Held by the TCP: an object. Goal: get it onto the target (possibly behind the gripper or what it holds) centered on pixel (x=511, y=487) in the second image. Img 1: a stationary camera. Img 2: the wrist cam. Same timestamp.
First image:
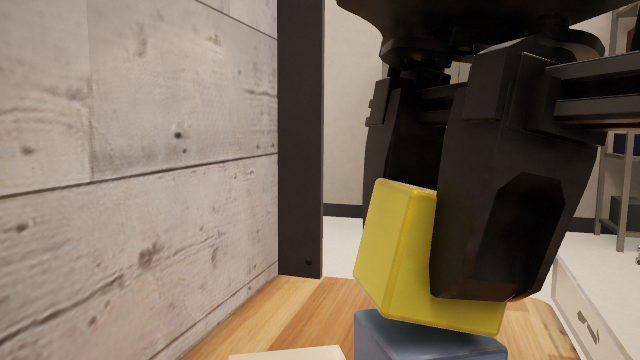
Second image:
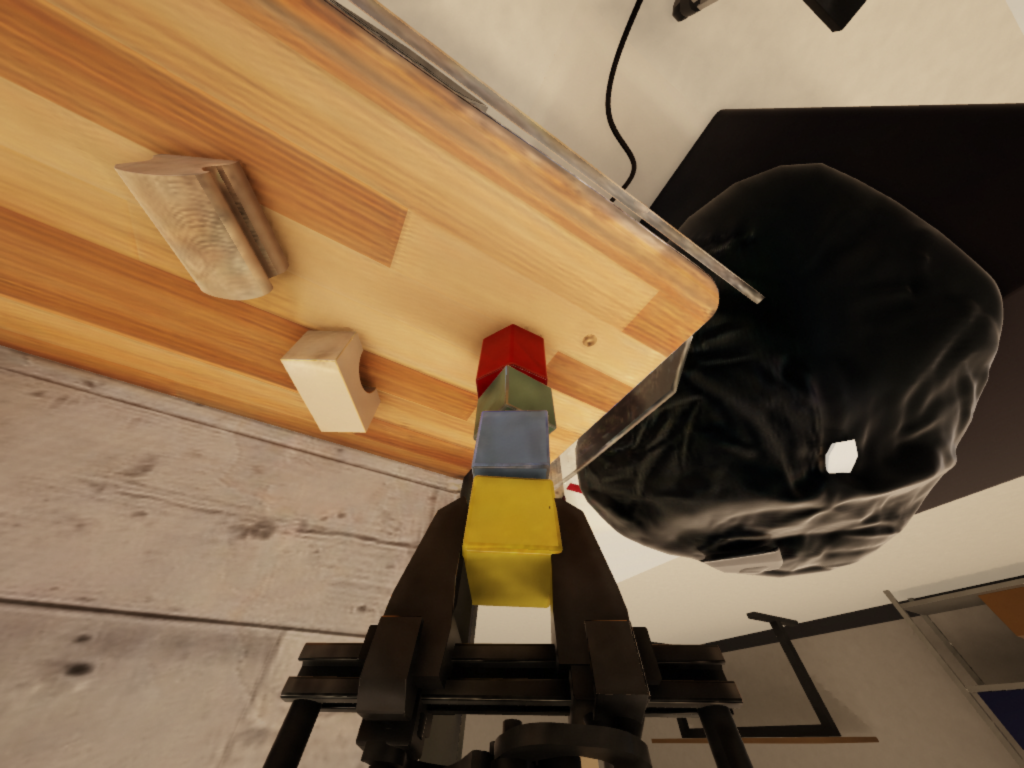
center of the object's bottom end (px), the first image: [417, 305]
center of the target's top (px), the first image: [424, 326]
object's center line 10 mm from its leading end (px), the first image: [427, 268]
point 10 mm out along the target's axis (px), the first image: [425, 288]
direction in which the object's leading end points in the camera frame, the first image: [-0.24, 0.97, 0.06]
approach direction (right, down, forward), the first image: [-0.01, 0.99, 0.12]
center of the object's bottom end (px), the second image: [510, 503]
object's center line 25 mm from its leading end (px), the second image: [510, 567]
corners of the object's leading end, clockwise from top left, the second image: [473, 472], [553, 477], [543, 531], [472, 527]
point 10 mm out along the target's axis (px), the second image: [511, 512]
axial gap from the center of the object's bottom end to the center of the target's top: 6 mm
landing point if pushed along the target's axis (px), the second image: [510, 490]
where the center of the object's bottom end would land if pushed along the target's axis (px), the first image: [416, 326]
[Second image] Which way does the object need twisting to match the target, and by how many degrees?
Counterclockwise, 5°
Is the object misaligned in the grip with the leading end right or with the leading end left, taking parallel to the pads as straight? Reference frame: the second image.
left
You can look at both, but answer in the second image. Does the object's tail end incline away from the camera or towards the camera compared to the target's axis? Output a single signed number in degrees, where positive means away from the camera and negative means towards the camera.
-14
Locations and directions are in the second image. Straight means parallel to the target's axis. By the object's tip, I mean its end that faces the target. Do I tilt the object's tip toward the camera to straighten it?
Yes.
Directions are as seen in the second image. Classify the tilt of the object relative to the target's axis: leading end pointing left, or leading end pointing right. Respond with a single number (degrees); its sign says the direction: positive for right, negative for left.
0
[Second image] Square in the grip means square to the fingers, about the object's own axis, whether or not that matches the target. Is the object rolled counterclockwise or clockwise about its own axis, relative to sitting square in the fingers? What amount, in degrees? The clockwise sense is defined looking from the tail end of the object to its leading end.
clockwise, 8°
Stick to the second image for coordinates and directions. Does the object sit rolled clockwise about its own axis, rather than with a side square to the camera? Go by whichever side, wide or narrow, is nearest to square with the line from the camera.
yes
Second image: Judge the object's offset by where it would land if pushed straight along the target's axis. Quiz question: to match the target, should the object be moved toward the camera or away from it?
Toward it
